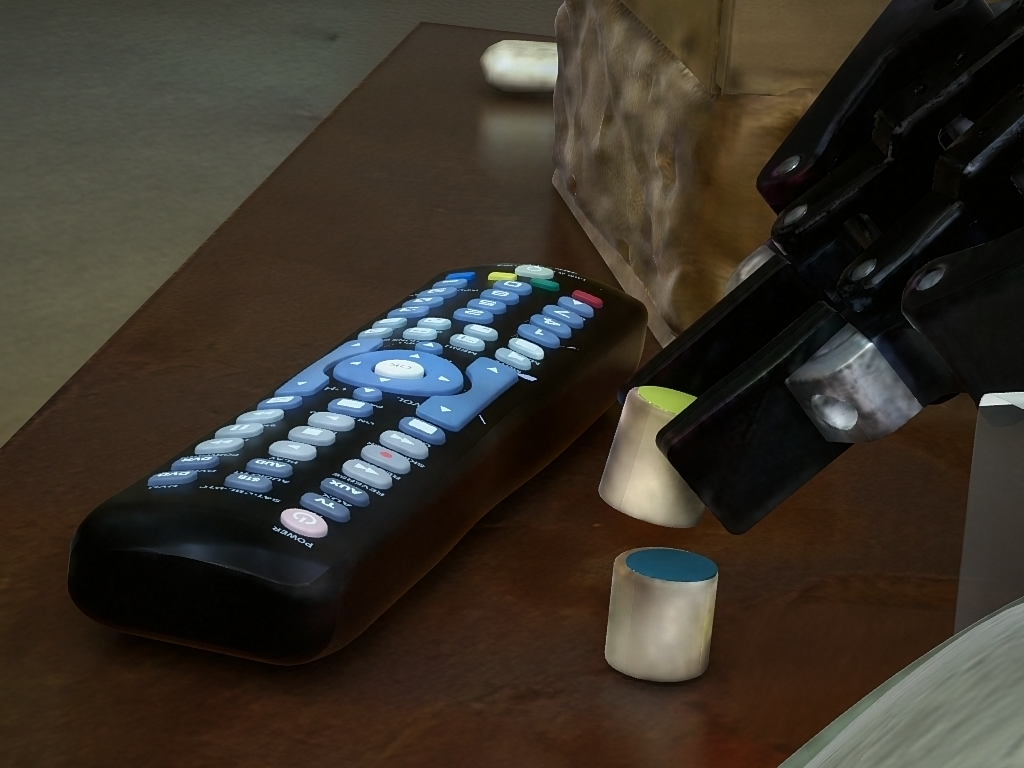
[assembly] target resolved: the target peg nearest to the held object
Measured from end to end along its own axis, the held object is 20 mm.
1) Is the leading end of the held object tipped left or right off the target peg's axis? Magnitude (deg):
left, 11.0°
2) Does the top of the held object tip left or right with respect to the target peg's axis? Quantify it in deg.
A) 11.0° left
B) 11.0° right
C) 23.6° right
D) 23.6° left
B
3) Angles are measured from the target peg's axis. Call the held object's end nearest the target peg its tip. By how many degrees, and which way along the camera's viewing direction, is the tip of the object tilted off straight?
3.2° toward the camera
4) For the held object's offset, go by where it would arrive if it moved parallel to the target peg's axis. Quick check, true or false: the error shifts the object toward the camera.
True
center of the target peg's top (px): [666, 562]
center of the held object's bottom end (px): [648, 508]
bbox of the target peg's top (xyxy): [614, 544, 718, 581]
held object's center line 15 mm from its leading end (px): [674, 427]
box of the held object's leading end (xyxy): [597, 487, 700, 530]
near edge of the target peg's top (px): [664, 580]
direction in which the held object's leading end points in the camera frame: [-0.28, 0.93, 0.25]
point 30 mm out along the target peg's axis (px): [683, 398]
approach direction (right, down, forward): [-0.09, 0.95, 0.30]
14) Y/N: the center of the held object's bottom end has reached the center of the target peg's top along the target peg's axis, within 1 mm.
no
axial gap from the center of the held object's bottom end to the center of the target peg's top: 10.7 mm
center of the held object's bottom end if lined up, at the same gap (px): [672, 504]
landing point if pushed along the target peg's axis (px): [642, 567]
